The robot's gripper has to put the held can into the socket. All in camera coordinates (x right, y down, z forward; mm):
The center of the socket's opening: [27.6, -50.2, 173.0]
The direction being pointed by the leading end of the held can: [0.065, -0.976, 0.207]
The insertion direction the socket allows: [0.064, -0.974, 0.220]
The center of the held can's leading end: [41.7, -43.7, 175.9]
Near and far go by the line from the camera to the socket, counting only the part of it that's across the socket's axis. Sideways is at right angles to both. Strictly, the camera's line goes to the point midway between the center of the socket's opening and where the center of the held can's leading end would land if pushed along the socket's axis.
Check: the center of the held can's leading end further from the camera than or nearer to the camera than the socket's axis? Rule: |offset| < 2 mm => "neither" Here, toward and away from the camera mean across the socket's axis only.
Further
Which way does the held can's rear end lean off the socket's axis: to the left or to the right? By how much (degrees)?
0°
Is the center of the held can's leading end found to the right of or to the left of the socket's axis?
Right
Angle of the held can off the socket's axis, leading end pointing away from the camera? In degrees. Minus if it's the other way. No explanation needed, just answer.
-1
